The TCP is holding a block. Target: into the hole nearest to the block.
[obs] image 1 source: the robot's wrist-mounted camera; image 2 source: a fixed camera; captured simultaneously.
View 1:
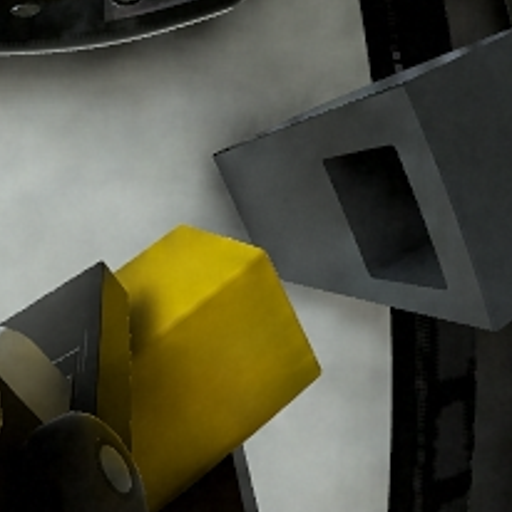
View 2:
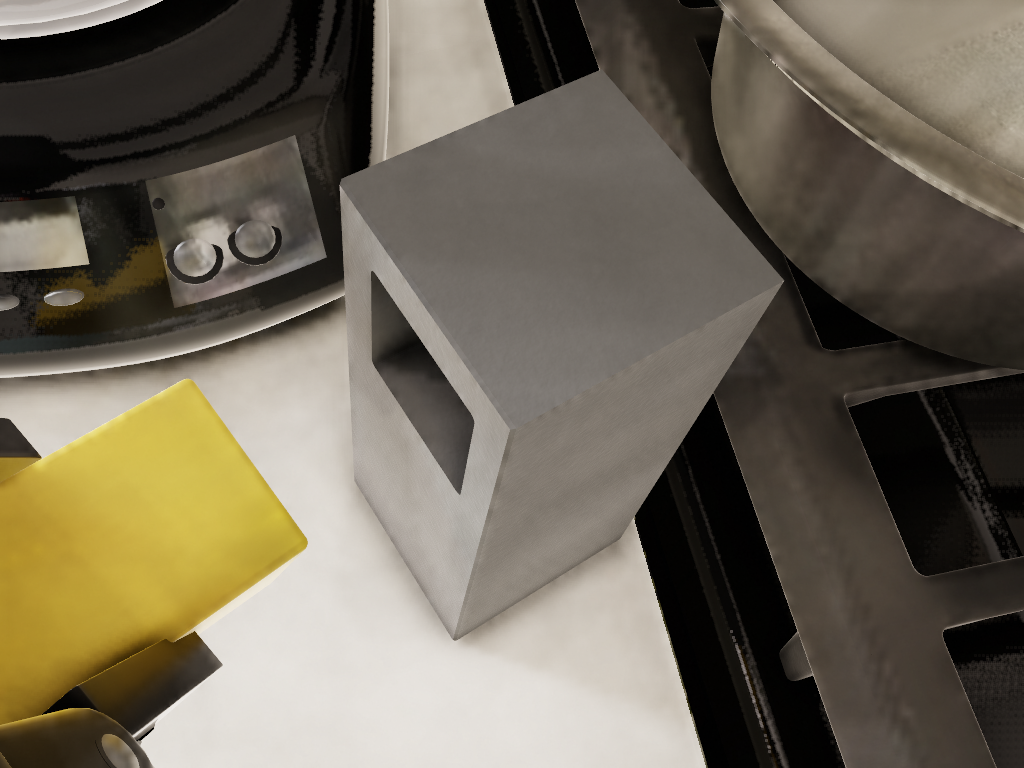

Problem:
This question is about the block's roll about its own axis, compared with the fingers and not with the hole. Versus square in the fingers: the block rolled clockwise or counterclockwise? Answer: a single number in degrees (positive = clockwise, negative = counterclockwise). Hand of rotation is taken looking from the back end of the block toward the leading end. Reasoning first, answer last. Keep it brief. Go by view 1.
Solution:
Across its leading end, its midline runs from (219, 232) to (279, 349)
Square in the fingers, that would run from (218, 231) to (280, 349)
So it's rolled about 1° clockwise
So: +1
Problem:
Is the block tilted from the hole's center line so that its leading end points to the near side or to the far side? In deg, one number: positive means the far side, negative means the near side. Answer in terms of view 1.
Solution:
+5
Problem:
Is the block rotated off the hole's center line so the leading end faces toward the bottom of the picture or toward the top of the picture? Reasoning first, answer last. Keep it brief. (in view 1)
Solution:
Leading end at (251, 294)
20 mm back along its center line: (161, 366)
If it were straight, that would be at (148, 347)
The difference has a component of 21.8 px toward the bottom of the picture
At about 5.98 px/mm, that's 21.8 / 5.98 = 3.6 mm
Its back end leans asin(3.6 / 20) = 10° that way, so its leading end points toward the top of the picture
So: up
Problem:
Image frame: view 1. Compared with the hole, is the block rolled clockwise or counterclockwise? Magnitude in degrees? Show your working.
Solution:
Across its leading end, its midline runs from (219, 232) to (279, 349)
Matched to the hole, that would run from (210, 231) to (289, 353)
So it's rolled about 14° clockwise
So: 14° clockwise
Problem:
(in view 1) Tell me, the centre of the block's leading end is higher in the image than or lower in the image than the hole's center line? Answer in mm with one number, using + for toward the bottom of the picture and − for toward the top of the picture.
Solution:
+0.5
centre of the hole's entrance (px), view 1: (381, 219)
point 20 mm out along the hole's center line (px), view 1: (294, 268)
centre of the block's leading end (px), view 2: (236, 484)
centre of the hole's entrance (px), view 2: (417, 388)
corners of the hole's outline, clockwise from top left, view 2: (371, 267), (475, 419), (460, 497), (371, 362)
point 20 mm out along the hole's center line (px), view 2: (295, 451)
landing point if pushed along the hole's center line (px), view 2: (419, 390)
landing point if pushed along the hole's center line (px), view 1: (382, 221)
